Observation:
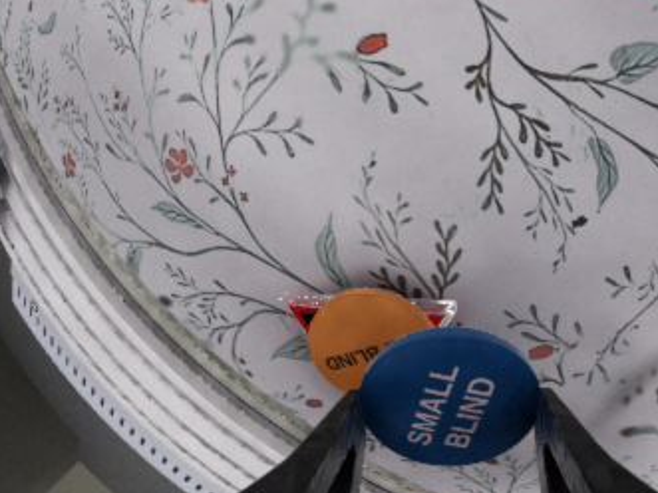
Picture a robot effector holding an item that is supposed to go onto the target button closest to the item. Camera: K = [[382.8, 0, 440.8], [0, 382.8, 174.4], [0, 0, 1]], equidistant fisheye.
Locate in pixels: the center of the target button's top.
x=371, y=354

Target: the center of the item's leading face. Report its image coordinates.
x=450, y=398

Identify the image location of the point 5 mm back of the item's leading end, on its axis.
x=450, y=410

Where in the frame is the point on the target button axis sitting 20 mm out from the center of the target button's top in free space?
x=358, y=387

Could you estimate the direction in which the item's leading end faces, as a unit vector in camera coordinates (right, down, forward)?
[0.02, -0.12, 0.99]

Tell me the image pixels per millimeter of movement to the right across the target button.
2.8

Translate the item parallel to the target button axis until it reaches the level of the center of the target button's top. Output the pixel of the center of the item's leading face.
x=452, y=342

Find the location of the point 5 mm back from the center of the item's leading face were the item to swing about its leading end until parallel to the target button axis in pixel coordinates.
x=449, y=410

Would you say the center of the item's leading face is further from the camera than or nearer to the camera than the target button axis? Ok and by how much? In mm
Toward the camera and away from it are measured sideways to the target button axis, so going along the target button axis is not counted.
12.2 mm nearer

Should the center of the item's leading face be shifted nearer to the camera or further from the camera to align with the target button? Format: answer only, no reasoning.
further

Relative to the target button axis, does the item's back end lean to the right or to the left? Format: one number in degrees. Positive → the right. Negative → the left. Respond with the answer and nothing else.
1

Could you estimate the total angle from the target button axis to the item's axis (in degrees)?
2
